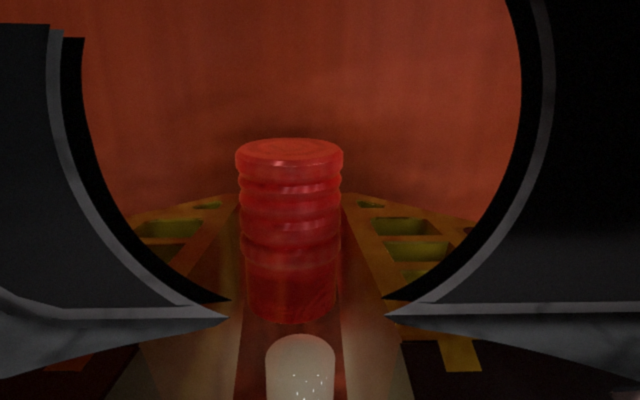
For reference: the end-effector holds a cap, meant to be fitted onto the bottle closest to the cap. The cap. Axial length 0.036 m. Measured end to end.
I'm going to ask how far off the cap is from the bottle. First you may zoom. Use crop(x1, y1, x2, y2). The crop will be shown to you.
crop(100, 10, 490, 400)
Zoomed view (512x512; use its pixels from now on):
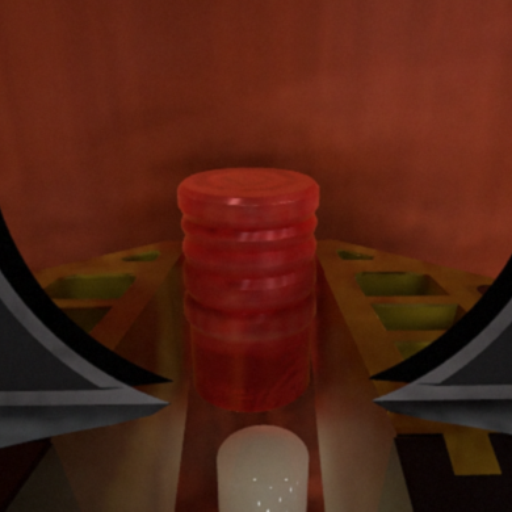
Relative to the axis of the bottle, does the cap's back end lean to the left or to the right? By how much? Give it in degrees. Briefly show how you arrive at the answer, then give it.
Lower end at (252, 379)
30 mm back along its center line: (249, 220)
If it were straight, that would be at (251, 224)
The difference has a component of 2.3 px to the left
At about 6.26 px/mm, that's 2.3 / 6.26 = 0.4 mm
Its back end leans asin(0.4 / 30) = 1° that way, so its lower end points to the right
Answer: left, 1 degree
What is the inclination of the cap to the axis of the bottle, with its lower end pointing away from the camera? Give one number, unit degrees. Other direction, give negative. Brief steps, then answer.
Lower end at (252, 379)
30 mm back along its center line: (249, 220)
If it were straight, that would be at (251, 224)
The difference has a component of 4.5 px further from the camera
At about 2.24 px/mm, that's 4.5 / 2.24 = 2.0 mm
Its back end leans asin(2.0 / 30) = 4° that way, so its lower end points nearer to the camera
Answer: -4
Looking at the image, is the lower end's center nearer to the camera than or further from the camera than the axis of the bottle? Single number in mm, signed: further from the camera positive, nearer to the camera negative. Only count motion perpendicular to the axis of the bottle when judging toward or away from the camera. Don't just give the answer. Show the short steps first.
Lower end at (252, 379), bottle at (263, 456)
Gap along the axis ≈ 21.0 mm
Pushed straight on, it lands at (252, 467)
Its miss has a component of 11.0 px nearer to the camera
Scale that way ≈ 3.81 px/mm
Offset = 11.0 / 3.81 = 2.9 mm
Answer: -2.9
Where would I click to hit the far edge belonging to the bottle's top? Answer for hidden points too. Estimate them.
(262, 423)
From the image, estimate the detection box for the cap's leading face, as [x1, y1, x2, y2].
[194, 349, 309, 415]
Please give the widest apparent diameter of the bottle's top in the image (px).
93 px
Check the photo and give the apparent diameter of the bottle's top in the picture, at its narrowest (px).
69 px
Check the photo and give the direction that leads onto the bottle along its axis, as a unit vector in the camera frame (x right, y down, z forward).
[-0.02, 0.91, 0.40]
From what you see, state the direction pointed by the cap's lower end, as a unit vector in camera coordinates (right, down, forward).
[-0.01, 0.94, 0.34]
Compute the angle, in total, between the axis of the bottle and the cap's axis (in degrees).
4 degrees
